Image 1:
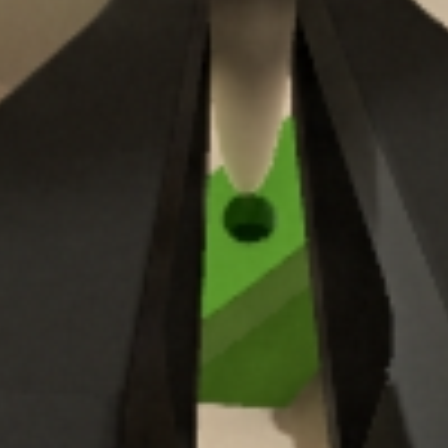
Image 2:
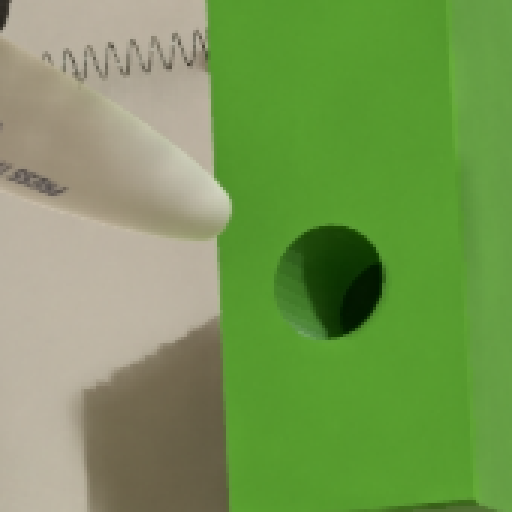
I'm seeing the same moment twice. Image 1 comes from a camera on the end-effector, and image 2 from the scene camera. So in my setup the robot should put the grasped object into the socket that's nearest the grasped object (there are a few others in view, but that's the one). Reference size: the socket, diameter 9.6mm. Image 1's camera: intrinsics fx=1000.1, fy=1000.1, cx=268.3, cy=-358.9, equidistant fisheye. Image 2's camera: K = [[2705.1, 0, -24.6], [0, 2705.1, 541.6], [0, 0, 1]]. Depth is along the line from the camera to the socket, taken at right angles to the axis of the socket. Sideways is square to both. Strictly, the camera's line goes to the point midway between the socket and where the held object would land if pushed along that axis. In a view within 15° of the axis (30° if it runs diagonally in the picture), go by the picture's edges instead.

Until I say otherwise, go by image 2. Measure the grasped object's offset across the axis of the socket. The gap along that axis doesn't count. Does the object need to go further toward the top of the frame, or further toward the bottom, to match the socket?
Further toward the bottom

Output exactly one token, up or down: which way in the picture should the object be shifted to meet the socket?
down

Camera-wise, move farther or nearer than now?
Nearer

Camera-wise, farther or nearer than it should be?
Farther

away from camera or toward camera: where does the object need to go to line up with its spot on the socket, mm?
toward camera, 1.7 mm

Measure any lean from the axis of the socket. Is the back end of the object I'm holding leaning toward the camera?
No.

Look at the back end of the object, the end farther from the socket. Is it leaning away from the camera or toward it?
Away

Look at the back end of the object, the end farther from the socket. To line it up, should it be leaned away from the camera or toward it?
Toward it
